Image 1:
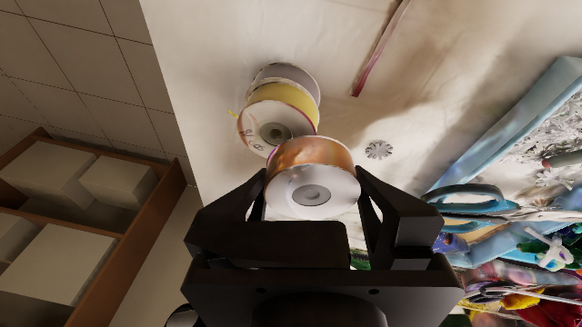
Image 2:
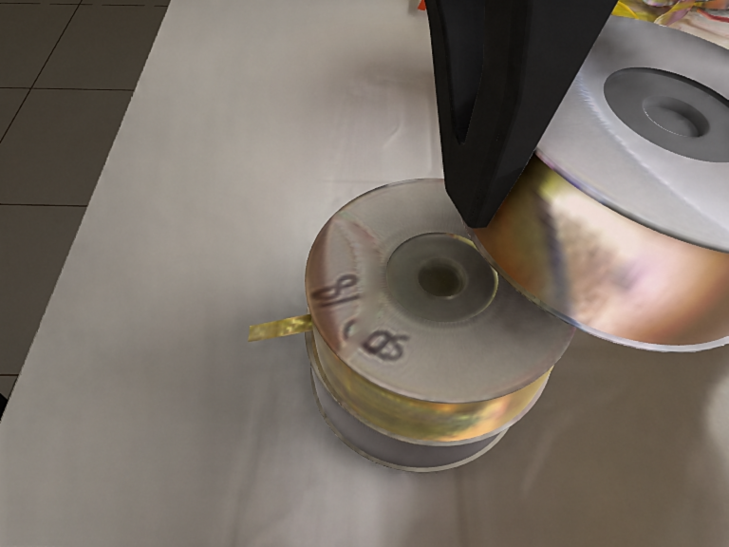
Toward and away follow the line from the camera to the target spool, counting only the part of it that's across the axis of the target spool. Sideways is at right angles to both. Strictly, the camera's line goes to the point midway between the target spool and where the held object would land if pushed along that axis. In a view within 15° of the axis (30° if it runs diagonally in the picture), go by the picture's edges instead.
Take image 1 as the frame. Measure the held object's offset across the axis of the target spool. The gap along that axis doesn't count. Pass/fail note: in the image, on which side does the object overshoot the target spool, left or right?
Right
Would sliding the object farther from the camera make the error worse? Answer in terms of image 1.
Yes
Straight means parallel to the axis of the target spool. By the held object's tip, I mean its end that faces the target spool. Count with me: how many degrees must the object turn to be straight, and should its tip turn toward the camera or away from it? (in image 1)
3 degrees, toward the camera.
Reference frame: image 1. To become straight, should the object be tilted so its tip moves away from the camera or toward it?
It should be tilted so its tip moves toward the camera.
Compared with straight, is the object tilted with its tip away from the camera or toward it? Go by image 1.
It's tilted with its tip away from the camera.
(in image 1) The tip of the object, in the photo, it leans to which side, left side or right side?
left
